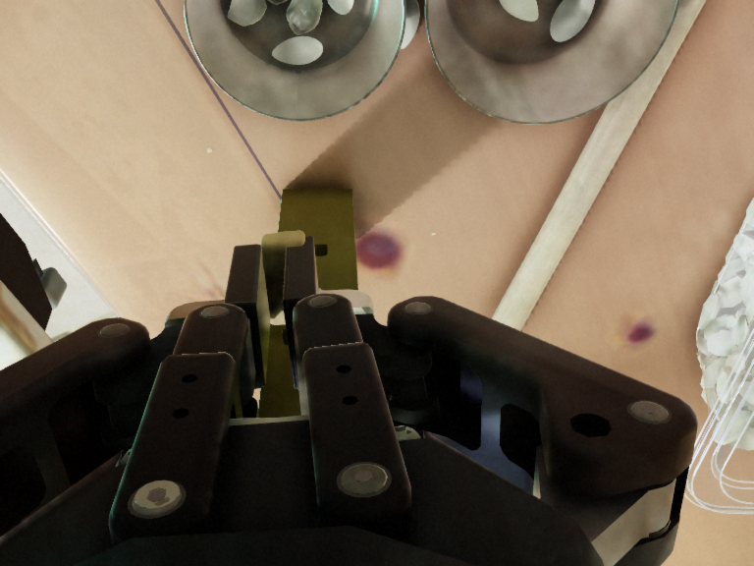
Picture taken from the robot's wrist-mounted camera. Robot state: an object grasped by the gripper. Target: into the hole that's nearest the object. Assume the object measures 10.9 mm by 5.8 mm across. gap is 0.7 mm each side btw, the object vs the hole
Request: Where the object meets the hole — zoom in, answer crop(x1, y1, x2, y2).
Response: crop(190, 200, 370, 380)
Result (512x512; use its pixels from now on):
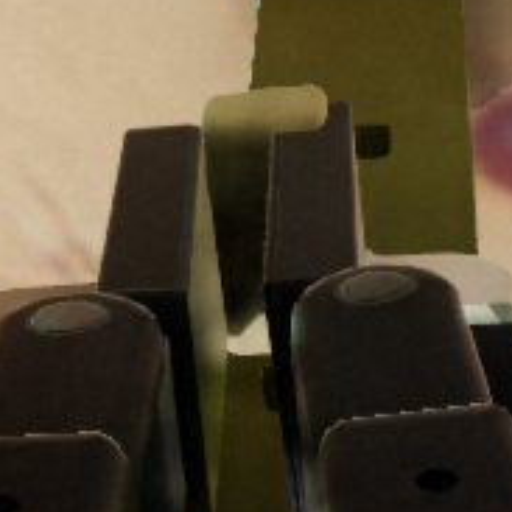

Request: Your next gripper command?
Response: Turn the object 5 deg anticlockwise, as seen from its back end. Move the object 4.1 mm to the right. Then guide it straight in.

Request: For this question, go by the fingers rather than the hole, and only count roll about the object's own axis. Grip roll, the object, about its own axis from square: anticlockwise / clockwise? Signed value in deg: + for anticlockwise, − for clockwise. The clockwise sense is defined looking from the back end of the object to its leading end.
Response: -8

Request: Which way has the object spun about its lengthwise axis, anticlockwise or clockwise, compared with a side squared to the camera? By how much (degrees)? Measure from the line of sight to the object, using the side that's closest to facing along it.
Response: 10 deg clockwise
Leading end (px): (278, 346)
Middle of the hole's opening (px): (325, 389)
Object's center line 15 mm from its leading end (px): (268, 214)
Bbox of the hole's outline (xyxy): [261, 365, 390, 413]
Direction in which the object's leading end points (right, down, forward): [-0.01, 0.81, 0.59]
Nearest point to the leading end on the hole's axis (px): (323, 345)
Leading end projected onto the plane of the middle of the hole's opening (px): (281, 391)
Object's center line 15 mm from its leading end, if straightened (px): (271, 212)
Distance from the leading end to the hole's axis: 4.1 mm
